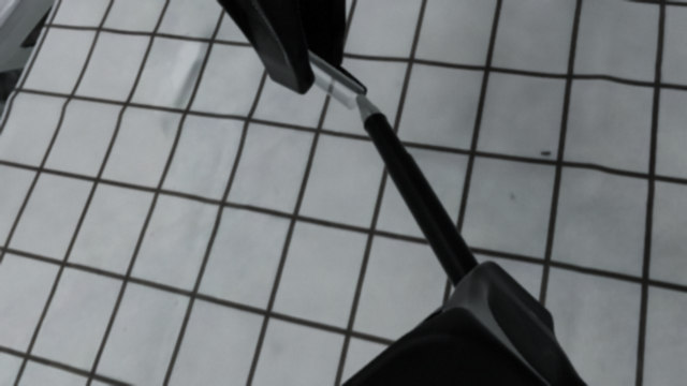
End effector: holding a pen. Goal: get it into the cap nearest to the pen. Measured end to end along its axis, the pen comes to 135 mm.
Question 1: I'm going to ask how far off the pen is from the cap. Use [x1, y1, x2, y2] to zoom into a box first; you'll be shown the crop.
[330, 20, 470, 160]
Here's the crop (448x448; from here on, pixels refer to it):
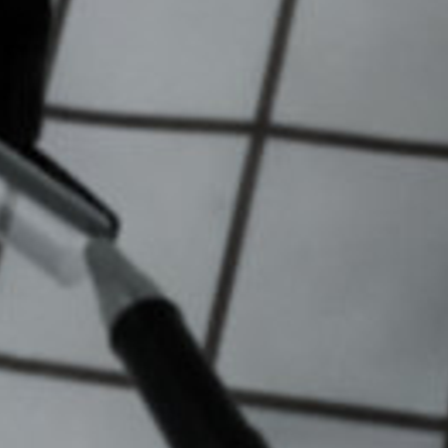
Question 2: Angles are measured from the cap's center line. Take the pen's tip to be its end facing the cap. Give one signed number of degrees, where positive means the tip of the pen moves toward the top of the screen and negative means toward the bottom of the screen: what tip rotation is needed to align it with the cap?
-16
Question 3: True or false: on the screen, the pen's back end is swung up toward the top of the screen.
False
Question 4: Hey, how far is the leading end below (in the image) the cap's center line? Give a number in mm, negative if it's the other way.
-1
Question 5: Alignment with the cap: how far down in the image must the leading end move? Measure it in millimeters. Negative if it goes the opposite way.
1
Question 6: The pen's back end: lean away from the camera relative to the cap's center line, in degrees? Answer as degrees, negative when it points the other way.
-24
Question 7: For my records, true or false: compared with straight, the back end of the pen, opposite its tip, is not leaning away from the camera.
True
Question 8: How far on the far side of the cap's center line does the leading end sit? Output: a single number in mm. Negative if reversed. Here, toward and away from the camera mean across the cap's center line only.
-6
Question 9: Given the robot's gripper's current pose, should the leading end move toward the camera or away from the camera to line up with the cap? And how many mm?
Away, 6 mm
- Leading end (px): (97, 248)
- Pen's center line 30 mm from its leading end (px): (196, 415)
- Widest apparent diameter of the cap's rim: 77 px
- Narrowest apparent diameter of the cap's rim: 34 px
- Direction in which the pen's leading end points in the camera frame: [-0.32, -0.69, 0.64]
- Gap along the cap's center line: 4 mm
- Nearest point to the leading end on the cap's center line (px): (109, 270)
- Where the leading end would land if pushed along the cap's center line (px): (71, 230)
